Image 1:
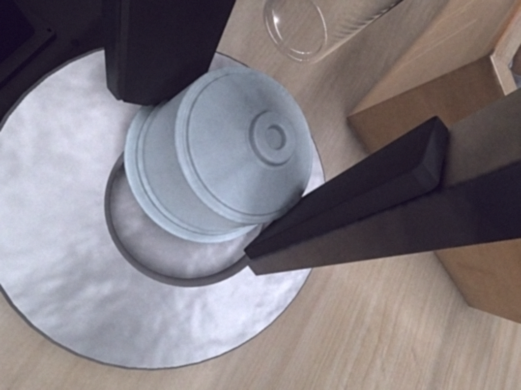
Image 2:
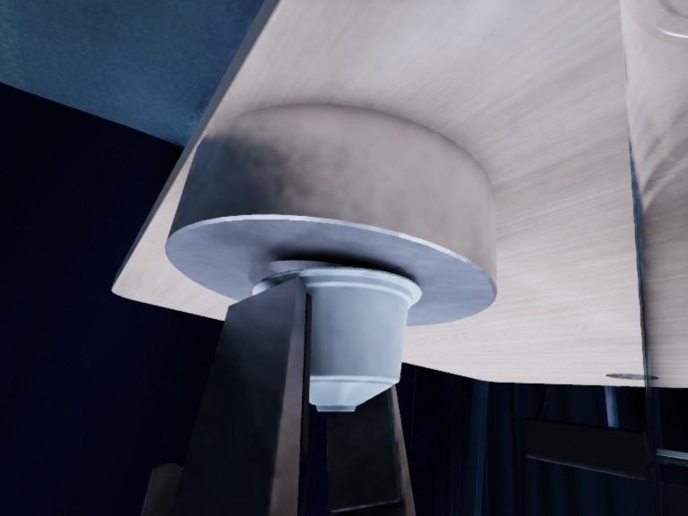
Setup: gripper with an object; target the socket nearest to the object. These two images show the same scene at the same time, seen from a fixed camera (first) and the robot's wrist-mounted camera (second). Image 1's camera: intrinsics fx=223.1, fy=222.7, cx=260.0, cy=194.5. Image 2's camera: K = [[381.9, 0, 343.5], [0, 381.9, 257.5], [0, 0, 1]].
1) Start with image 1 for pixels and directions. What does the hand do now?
Swing the object's back end 7° to the left, pivoting on its leading end. Shift the object 3.0 mm to the left and 13.6 mm toward the bottom of the picture. Then slide it straight in.
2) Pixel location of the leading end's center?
(215, 163)
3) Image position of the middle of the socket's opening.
(204, 202)
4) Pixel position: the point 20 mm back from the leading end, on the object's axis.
(241, 152)
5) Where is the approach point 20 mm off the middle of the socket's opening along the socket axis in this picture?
(218, 203)
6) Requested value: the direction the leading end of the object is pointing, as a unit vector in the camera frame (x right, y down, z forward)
[-0.53, 0.04, 0.85]
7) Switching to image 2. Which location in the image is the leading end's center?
(337, 292)
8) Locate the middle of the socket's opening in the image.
(329, 290)
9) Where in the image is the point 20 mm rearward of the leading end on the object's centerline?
(336, 354)
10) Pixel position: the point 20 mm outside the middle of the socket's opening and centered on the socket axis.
(321, 345)
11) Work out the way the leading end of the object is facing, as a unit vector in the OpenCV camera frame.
[0.00, -0.93, 0.37]
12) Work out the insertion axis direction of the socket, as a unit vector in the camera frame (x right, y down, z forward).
[0.13, -0.92, 0.36]
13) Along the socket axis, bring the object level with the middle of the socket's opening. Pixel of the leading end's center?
(338, 280)
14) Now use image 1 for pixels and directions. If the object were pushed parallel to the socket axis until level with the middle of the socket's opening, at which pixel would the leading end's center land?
(212, 165)
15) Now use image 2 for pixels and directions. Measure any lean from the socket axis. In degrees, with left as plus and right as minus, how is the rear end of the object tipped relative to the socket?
-7°
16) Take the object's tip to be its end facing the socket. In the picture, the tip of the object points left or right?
left
